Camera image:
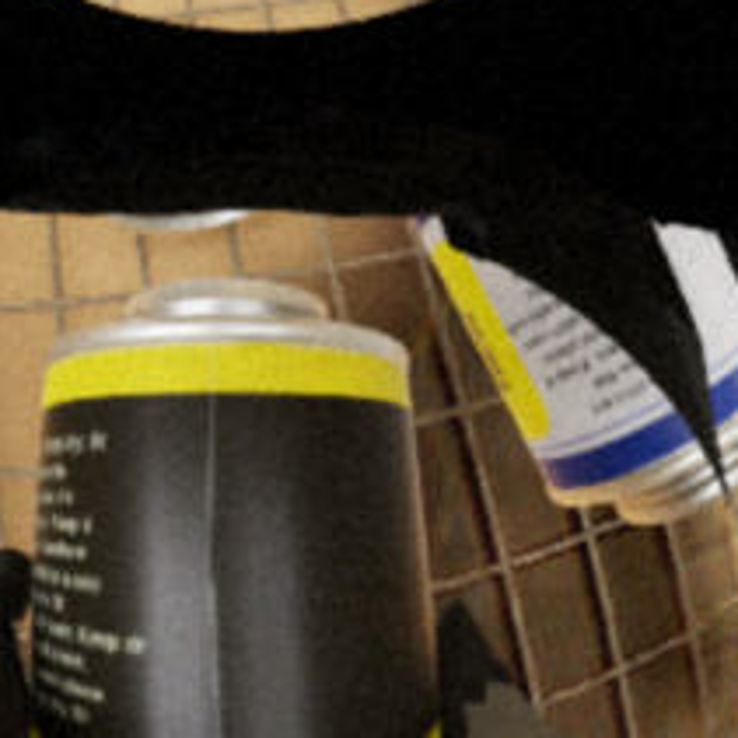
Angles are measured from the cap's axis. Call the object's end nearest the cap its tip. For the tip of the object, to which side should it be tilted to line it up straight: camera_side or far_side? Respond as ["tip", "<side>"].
["tip", "camera_side"]
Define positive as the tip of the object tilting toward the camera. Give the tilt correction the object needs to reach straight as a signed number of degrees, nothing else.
8
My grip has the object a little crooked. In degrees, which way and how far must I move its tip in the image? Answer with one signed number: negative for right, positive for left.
11°
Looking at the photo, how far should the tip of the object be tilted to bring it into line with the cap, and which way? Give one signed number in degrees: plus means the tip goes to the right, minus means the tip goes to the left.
-11°
